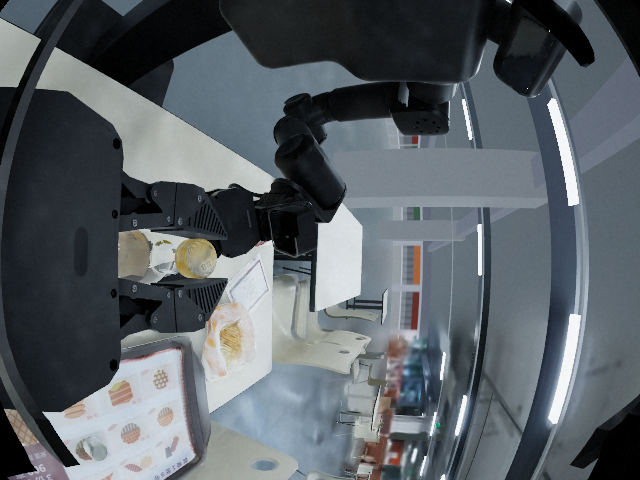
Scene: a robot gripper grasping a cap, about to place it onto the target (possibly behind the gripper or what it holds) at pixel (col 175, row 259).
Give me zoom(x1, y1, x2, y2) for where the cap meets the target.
zoom(120, 200, 220, 300)
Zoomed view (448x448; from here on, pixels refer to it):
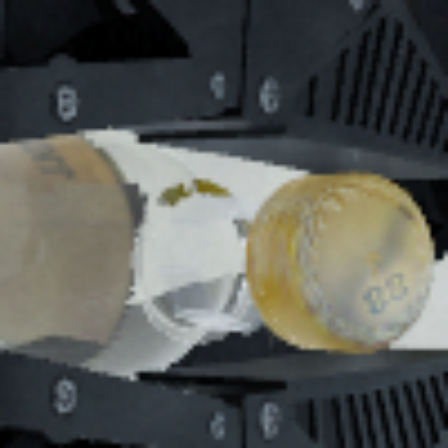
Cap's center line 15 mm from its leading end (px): [364, 262]
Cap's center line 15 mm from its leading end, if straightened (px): [377, 263]
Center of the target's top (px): [246, 265]
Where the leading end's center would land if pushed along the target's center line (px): [246, 259]
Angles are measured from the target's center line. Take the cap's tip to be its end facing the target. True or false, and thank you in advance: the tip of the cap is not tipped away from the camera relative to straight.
False
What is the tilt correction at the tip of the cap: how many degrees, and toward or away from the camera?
12° toward the camera
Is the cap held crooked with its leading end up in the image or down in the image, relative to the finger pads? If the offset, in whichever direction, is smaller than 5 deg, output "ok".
ok
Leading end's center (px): [316, 261]
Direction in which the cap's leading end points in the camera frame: [-0.87, 0.04, 0.49]
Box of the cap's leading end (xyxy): [243, 174, 384, 348]
